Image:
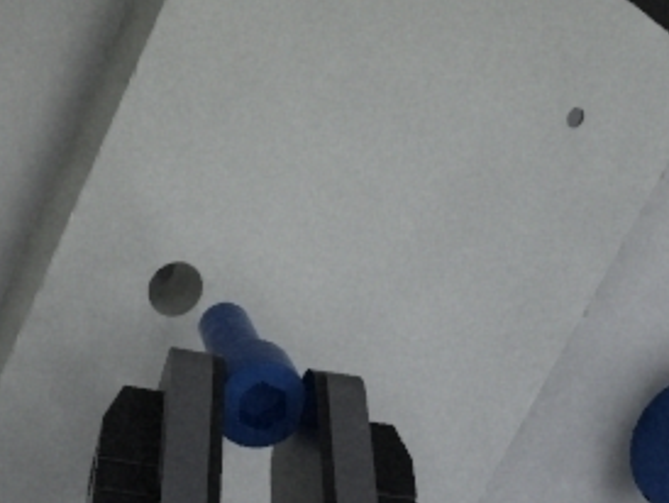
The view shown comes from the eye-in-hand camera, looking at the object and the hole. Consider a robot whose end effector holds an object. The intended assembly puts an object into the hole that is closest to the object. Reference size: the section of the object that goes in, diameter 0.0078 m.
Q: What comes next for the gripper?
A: Tilt the object's back end 12 degrees right, pivoting on its leading end. Move the object 3 mm left and 2 mm up in the image. Then slide it straight in.
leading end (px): [223, 325]
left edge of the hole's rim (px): [149, 294]
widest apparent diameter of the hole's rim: 56 px
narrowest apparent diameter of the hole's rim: 49 px
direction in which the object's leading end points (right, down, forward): [-0.23, -0.43, 0.87]
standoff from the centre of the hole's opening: 13 mm
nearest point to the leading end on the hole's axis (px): [205, 318]
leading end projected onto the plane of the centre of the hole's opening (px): [193, 296]
